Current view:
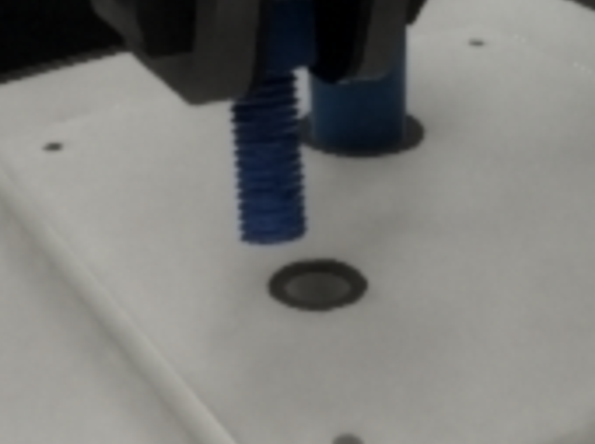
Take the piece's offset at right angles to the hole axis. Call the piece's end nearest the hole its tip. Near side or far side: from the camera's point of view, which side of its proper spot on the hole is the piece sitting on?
Near side
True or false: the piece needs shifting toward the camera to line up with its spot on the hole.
False
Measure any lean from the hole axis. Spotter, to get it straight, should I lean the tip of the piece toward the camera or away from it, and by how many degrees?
Away from the camera, 16°
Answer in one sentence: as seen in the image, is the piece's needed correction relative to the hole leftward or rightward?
Its needed correction is rightward.
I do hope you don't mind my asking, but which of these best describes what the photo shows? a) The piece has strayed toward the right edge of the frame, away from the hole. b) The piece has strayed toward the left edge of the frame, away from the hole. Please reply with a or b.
b
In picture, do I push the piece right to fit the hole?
Yes
